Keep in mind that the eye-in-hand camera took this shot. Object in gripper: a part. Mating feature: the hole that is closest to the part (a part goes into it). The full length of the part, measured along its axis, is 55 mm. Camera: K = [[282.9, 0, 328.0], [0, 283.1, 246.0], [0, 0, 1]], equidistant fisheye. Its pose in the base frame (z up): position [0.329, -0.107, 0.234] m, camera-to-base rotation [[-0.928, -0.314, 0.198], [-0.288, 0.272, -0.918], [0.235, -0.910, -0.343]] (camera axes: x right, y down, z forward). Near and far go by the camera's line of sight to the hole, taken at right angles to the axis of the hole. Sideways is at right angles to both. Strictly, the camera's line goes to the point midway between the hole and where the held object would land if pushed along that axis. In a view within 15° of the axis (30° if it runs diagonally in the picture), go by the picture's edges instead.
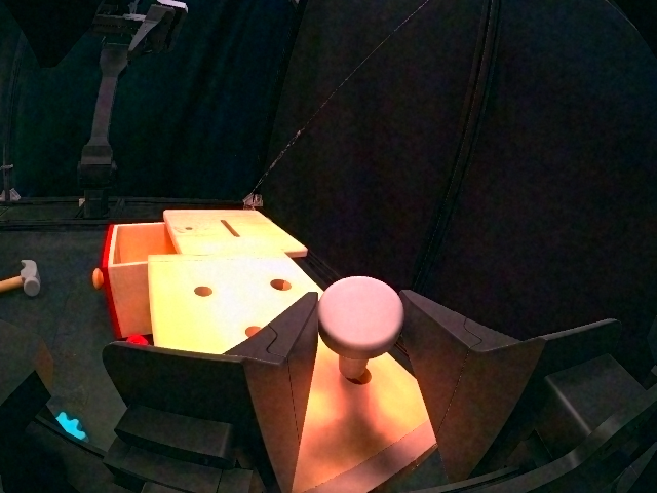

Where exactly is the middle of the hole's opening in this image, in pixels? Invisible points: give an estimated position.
(357, 373)
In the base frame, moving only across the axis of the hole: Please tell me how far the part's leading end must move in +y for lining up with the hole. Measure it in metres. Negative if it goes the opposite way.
-0.0010
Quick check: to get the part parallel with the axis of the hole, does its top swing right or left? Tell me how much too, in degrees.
Right, 4°
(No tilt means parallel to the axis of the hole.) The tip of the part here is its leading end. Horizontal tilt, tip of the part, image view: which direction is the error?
Right
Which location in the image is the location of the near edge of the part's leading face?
(347, 378)
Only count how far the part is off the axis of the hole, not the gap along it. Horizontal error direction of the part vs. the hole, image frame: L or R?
L
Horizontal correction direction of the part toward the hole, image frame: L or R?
R
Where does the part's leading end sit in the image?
(352, 366)
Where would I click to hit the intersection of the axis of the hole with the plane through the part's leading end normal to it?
(359, 368)
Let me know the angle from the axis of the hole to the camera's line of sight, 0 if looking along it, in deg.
47°
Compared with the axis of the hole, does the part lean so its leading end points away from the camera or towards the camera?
Away
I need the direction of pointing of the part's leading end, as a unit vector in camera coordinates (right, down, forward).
[0.00, 0.73, 0.68]
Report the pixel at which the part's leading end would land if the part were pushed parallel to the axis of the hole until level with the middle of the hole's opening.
(349, 372)
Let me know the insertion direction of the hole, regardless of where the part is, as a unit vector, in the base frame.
[0.00, 0.00, -1.00]
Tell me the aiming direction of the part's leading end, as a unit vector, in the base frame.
[-0.10, -0.43, -0.90]
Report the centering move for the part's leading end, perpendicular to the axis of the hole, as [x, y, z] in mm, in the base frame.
[-4.2, -1.0, 0.0]
